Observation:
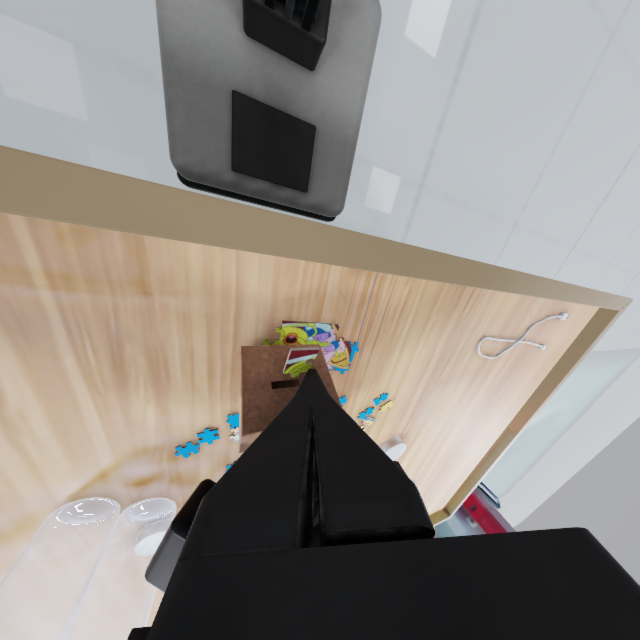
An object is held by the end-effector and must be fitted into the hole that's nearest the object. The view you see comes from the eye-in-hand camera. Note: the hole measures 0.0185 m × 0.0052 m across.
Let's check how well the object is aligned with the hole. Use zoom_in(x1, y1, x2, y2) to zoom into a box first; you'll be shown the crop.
zoom_in(230, 330, 330, 430)
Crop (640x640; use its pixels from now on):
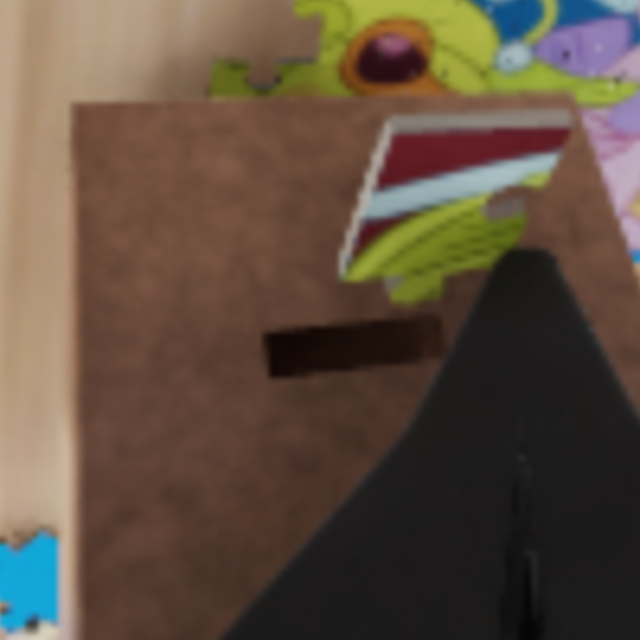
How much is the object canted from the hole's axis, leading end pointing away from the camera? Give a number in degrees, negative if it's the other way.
-1
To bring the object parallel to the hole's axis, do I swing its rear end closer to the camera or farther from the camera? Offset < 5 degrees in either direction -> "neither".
neither
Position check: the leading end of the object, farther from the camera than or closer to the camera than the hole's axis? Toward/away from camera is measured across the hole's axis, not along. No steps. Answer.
Closer
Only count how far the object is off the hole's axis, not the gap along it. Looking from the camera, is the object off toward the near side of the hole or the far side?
Near side
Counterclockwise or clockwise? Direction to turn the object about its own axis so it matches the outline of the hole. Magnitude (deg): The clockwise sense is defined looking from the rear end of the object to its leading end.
0 degrees
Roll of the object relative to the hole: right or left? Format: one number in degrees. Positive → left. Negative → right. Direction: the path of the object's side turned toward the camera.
0
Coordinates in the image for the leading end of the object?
(411, 295)
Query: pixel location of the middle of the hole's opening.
(357, 345)
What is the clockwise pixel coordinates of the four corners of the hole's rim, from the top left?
(263, 331), (439, 313), (449, 358), (268, 380)
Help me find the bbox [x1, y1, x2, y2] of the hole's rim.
[263, 313, 449, 380]
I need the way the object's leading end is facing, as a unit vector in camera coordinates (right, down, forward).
[-0.31, 0.73, 0.61]
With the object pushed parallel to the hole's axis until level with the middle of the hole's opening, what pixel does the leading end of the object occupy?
(373, 386)
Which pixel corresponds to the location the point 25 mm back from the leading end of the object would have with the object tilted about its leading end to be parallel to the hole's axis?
(482, 124)
